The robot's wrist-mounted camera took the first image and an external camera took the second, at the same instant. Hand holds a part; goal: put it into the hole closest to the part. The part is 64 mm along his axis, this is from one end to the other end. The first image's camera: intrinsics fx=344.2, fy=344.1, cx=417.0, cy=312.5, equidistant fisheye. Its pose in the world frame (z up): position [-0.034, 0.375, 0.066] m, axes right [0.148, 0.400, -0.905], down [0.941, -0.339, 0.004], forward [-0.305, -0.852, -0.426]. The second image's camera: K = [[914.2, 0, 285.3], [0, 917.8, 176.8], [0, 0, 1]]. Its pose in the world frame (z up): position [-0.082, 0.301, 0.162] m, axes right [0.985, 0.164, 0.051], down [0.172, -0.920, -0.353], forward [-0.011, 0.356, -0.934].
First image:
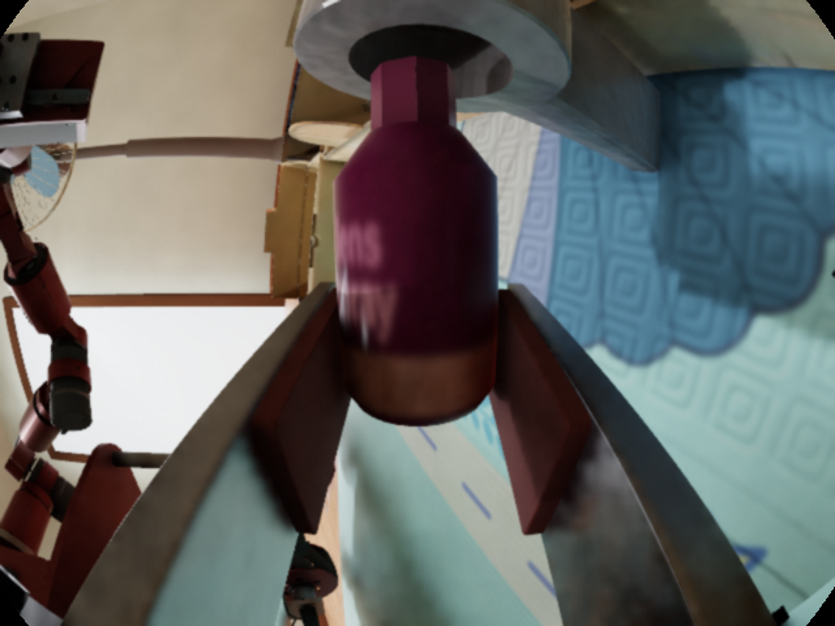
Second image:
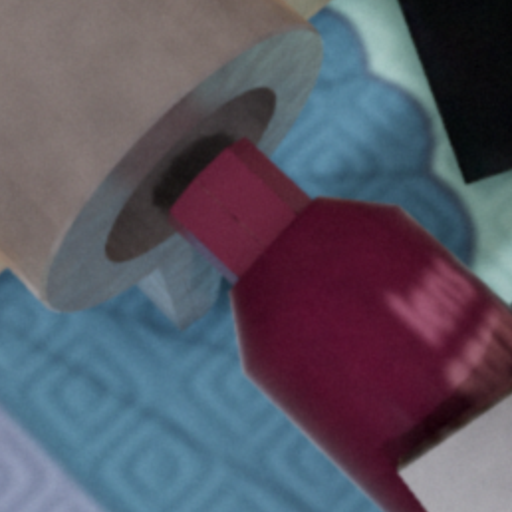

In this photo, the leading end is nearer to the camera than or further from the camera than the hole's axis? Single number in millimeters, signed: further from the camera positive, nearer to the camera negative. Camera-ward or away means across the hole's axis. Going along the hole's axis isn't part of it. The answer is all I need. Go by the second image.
-3.4
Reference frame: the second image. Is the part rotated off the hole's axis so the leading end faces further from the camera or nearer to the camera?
nearer
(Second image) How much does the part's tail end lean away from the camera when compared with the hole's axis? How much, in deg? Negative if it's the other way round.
8
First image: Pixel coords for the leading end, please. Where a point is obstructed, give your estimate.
[413, 74]
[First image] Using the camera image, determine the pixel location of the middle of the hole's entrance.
[430, 68]
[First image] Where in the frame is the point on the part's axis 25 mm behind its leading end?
[416, 197]
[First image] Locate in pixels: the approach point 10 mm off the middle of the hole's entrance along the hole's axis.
[425, 112]
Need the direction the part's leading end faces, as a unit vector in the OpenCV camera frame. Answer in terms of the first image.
[-0.02, -0.97, -0.25]
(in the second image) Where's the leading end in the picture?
[205, 179]
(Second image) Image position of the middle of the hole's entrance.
[194, 176]
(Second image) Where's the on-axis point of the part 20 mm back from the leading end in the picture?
[311, 279]
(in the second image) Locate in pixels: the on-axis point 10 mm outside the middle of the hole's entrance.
[243, 224]
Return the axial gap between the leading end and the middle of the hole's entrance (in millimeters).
2.4 mm
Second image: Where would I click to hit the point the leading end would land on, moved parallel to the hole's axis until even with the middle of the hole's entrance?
[193, 167]
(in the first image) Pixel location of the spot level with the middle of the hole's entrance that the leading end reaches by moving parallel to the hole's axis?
[414, 63]
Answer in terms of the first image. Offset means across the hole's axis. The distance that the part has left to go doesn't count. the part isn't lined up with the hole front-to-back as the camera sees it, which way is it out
forward, toward the camera
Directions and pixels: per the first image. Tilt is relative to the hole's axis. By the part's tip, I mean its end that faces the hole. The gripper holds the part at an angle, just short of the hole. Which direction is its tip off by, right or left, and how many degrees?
Left, 8 degrees
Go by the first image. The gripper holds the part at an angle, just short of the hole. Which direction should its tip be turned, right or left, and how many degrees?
Right, 8 degrees
